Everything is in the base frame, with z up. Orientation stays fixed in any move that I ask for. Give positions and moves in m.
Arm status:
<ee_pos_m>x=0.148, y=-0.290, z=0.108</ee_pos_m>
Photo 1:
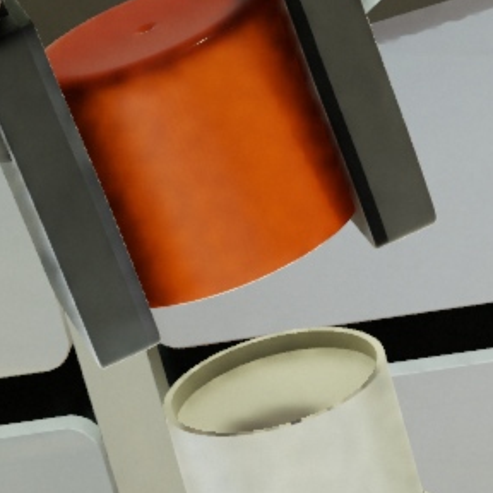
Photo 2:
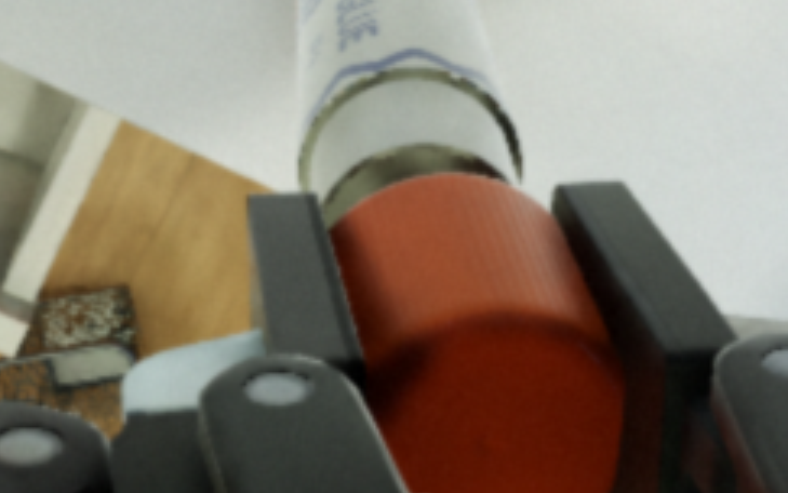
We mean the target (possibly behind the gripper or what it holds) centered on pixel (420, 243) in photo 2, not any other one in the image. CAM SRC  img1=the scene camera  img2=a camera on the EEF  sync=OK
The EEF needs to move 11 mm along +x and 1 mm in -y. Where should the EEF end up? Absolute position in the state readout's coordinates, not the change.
x=0.159, y=-0.291, z=0.108

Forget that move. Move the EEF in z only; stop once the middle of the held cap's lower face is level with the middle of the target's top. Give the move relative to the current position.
x=0.000, y=0.000, z=-0.017
